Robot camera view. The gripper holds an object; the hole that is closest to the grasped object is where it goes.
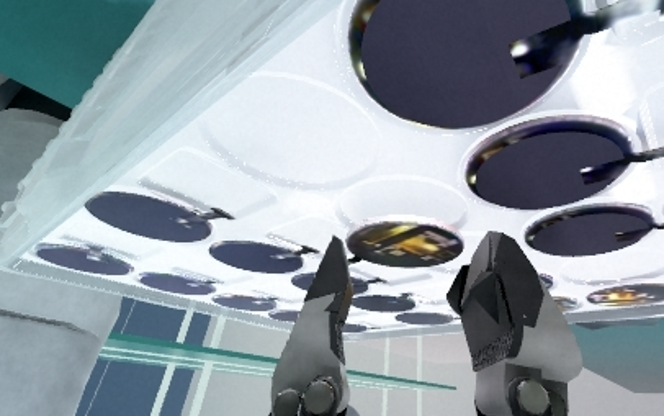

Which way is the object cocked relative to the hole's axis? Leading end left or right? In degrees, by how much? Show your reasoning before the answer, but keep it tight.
Leading end at (404, 241)
10 mm back along its center line: (403, 265)
If it were straight, that would be at (403, 265)
The difference has a component of 0.0 px left
At about 2.65 px/mm, that's 0.0 / 2.65 = 0.0 mm
Its rear end leans asin(0.0 / 10) = 0° that way
Answer: 0°

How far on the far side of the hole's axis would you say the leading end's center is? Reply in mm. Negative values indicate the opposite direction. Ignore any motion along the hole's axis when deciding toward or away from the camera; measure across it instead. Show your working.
Leading end at (404, 241), hole at (402, 215)
Gap along the axis ≈ 4.7 mm
Pushed straight in, it lands at (404, 229)
Its miss has a component of 14.1 px away from the camera
Scale that way ≈ 1.14 px/mm
Offset = 14.1 / 1.14 = 12.4 mm
Answer: 12.4

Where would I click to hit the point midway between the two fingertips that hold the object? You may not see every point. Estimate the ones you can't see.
(404, 238)

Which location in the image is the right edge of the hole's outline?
(469, 218)

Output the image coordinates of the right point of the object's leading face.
(463, 243)

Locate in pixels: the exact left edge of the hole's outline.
(336, 213)

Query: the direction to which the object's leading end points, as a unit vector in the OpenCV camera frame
[0.04, -0.83, 0.56]

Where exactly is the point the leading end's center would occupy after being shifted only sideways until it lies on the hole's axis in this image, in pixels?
(401, 227)

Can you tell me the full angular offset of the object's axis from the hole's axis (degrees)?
0°
